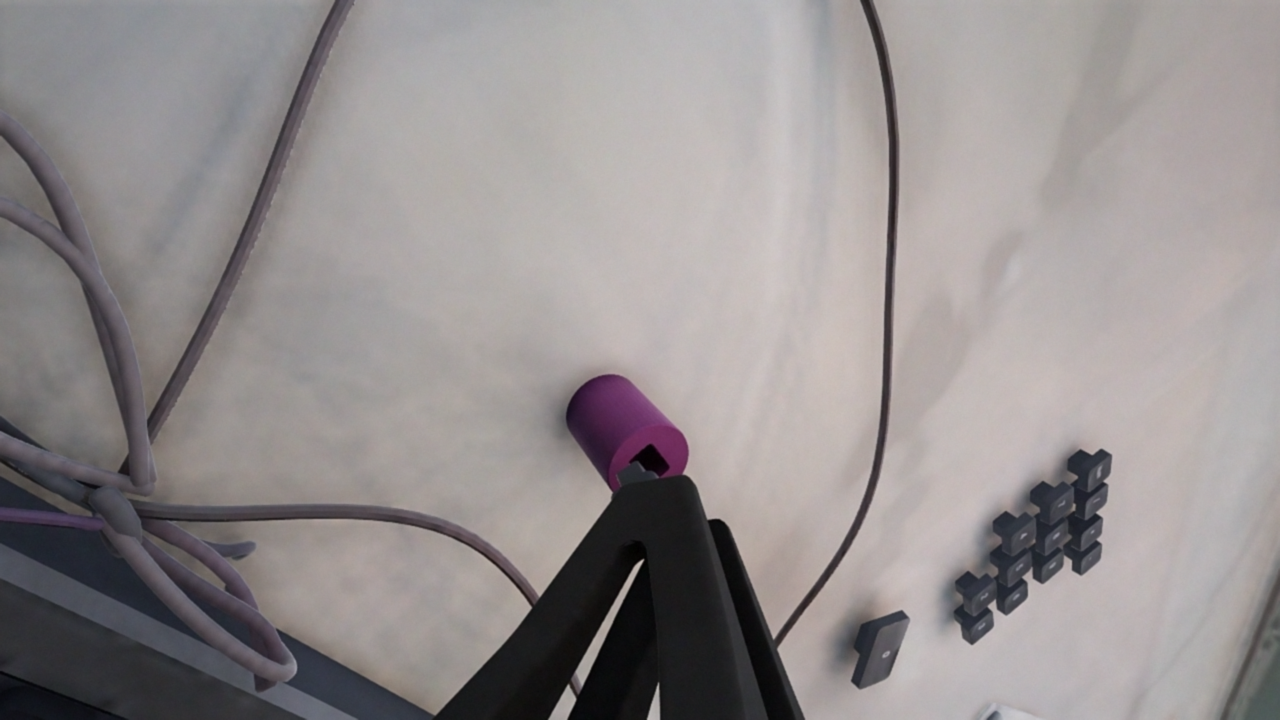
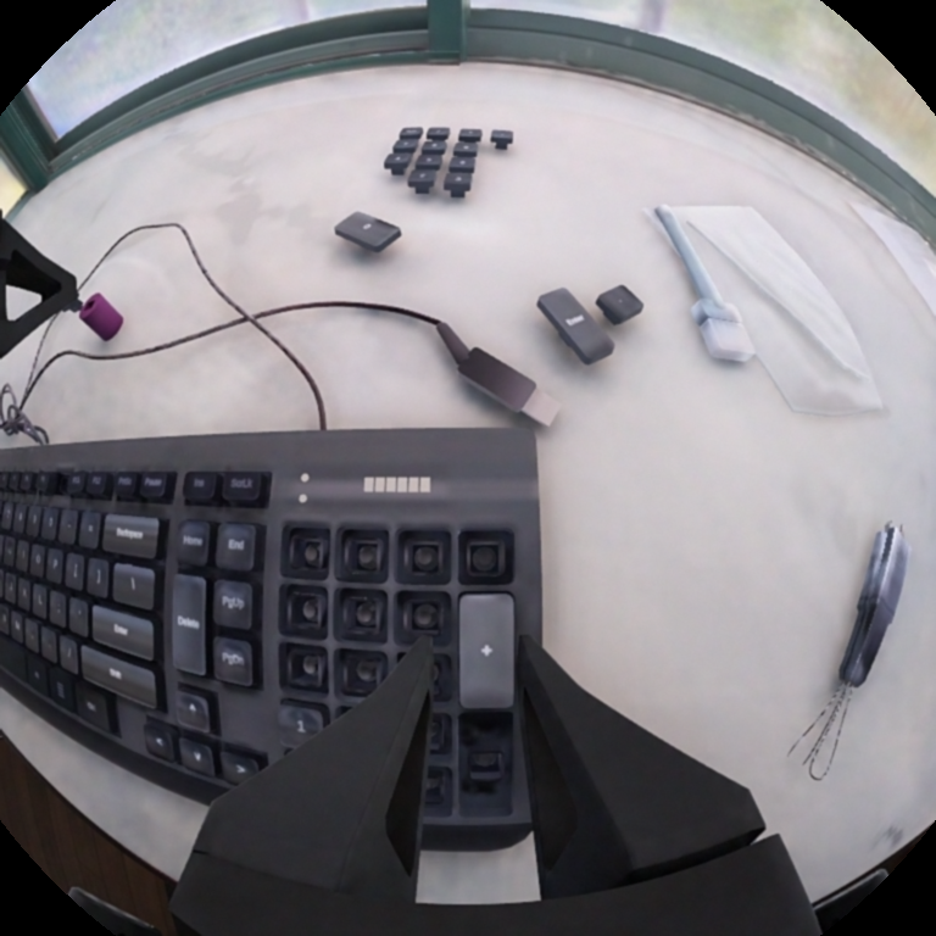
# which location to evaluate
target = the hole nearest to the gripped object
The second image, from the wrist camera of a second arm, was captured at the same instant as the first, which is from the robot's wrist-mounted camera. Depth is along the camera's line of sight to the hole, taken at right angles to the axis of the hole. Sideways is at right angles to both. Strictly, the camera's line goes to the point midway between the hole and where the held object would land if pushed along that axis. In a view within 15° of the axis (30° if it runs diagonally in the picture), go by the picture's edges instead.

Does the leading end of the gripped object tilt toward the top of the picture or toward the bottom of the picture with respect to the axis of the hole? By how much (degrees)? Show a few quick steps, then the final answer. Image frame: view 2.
Leading end at (78, 307)
10 mm back along its center line: (68, 300)
If it were straight, that would be at (69, 298)
The difference has a component of 2.3 px toward the bottom of the picture
At about 1.67 px/mm, that's 2.3 / 1.67 = 1.4 mm
Its rear end leans asin(1.4 / 10) = 8° that way, so its leading end points toward the top of the picture
Answer: 8° up
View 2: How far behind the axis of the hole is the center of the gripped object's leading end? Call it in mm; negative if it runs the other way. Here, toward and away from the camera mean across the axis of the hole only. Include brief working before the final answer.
View 2: leading end at (78, 307), hole at (89, 305)
View 1: leading end at (635, 478), hole at (649, 464)
Let g be the gap along the axis, d the offset away from view 2's camera, and s the offset downward in view 2
s ≈ 5.8 mm
In view 2 it looks 5.0 mm out along the axis: 0.92 g + 0.39 d = 5.0
In view 1 it looks 0.2 mm out along the axis: 0.69 g - 0.6 d - 0.4 s = 0.2
Solving: g = 4.9 mm, d = 1.4 mm
Answer: 1.4
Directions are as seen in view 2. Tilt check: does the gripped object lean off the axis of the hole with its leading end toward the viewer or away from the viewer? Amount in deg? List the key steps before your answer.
If it were straight, the gripped object would be seen about 68° from end-on
It's seen about 64° from end-on
Its rear end leans 68 - 64 = 4° toward the viewer, so its leading end points away from the viewer
Answer: 4° away
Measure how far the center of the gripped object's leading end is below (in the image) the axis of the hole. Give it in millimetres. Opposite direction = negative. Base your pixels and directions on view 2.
5.8
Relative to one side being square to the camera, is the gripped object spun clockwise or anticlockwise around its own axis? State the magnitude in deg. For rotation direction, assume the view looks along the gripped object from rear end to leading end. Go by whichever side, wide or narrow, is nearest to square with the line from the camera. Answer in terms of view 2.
Can't tell exactly from this view: somewhere between 3° clockwise and 38° anticlockwise. A closer look or another angle would help.
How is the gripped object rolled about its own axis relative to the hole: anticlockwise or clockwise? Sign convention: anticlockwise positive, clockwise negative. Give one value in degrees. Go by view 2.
1
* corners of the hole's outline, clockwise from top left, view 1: (627, 462), (651, 442), (671, 467), (648, 487)
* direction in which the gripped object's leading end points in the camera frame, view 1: [-0.31, -0.49, 0.81]
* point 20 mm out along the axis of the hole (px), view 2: (71, 286)
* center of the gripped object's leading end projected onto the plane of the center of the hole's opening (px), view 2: (83, 312)
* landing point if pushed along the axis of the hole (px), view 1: (625, 466)
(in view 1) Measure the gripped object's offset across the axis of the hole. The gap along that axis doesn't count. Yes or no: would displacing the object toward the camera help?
No
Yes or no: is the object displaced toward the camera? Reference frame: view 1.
Yes
